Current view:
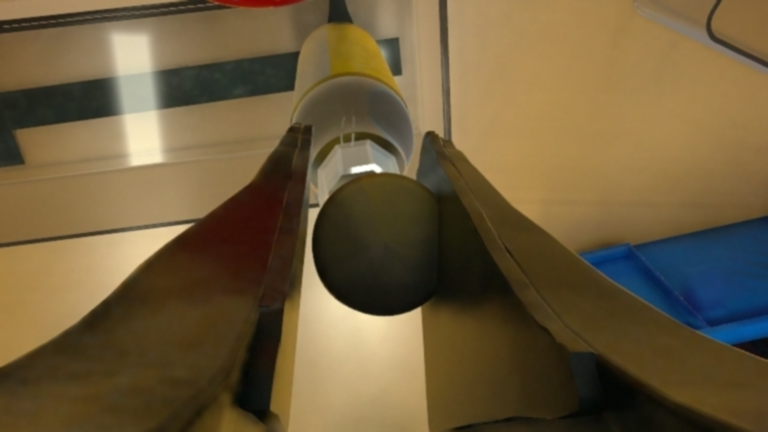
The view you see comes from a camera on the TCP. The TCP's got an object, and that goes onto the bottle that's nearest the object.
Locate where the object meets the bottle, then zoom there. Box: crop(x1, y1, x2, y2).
crop(220, 100, 500, 380)
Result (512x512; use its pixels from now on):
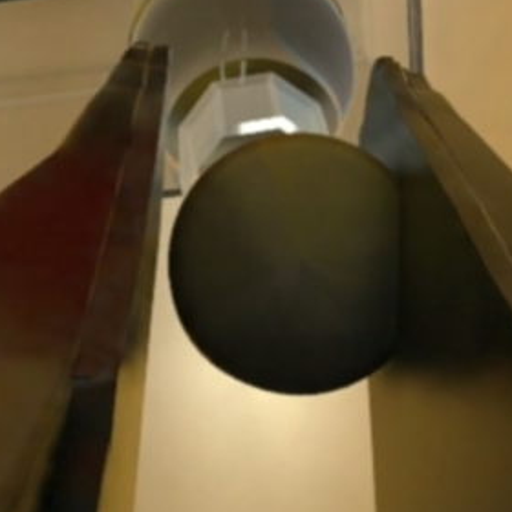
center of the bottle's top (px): (262, 192)
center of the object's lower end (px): (284, 275)
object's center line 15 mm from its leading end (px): (298, 263)
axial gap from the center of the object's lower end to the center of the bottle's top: 12 mm
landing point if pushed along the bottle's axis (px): (276, 226)

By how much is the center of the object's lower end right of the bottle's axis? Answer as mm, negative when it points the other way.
+1

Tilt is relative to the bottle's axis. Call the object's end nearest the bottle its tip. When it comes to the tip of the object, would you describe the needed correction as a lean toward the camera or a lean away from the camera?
Toward

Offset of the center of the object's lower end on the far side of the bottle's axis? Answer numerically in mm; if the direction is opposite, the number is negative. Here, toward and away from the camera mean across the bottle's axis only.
+5

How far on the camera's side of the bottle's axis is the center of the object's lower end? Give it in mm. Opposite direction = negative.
-5
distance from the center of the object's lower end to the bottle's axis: 5 mm
